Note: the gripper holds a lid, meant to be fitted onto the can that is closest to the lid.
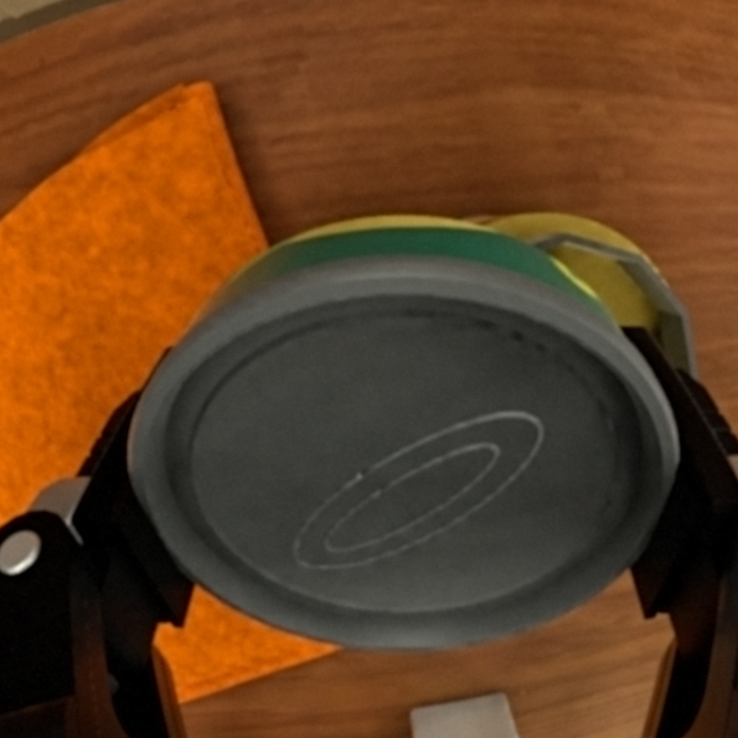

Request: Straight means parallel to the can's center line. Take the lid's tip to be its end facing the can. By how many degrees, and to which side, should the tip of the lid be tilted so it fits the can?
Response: 8° to the left
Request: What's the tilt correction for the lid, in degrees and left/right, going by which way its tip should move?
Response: 8° left
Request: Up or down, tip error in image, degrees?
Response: Up 21°
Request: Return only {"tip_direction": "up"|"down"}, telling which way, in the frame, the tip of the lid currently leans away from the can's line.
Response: {"tip_direction": "up"}
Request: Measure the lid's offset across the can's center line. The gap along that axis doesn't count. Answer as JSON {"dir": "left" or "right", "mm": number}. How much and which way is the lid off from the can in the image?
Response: {"dir": "left", "mm": 30.6}
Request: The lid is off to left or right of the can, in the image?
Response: Left
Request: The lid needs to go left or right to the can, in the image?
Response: Right
